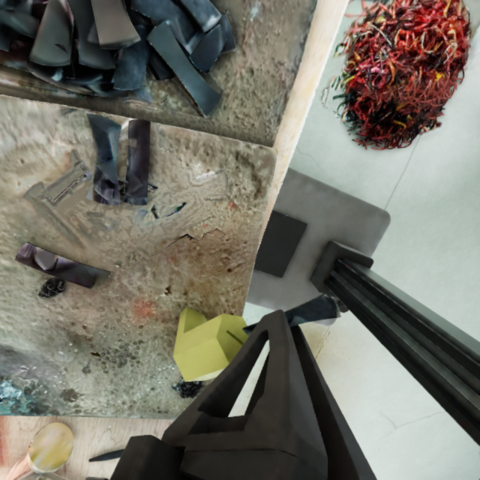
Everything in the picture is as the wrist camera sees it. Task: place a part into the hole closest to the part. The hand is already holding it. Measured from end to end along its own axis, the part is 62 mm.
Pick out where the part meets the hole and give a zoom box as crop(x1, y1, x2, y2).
crop(210, 260, 350, 400)
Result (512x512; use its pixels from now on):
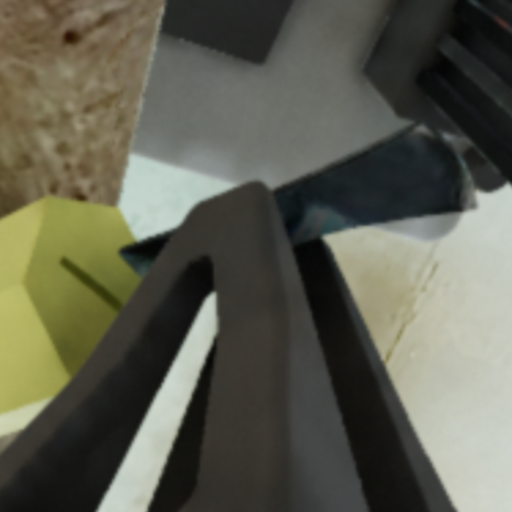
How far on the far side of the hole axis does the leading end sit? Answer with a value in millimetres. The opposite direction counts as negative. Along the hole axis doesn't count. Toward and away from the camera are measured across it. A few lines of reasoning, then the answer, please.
Leading end at (148, 281), hole at (98, 289)
Gap along the axis ≈ 5.2 mm
Pushed straight in, it lands at (127, 289)
Its miss has a component of 26.8 px away from the camera
Scale that way ≈ 3.71 px/mm
Offset = 26.8 / 3.71 = 7.2 mm
So: 7.2
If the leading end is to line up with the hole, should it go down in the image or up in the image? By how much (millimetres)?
up, 1.8 mm
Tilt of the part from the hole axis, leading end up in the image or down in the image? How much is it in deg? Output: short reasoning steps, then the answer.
Leading end at (148, 281)
50 mm back along its center line: (391, 186)
If it were straight, that would be at (390, 183)
The difference has a component of 3.0 px down in the image
At about 7.17 px/mm, that's 3.0 / 7.17 = 0.4 mm
Its tail end leans asin(0.4 / 50) = 0° that way
So: 0°
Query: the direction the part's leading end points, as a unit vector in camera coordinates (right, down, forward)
[-0.70, 0.48, 0.52]
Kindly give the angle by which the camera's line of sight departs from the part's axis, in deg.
51°
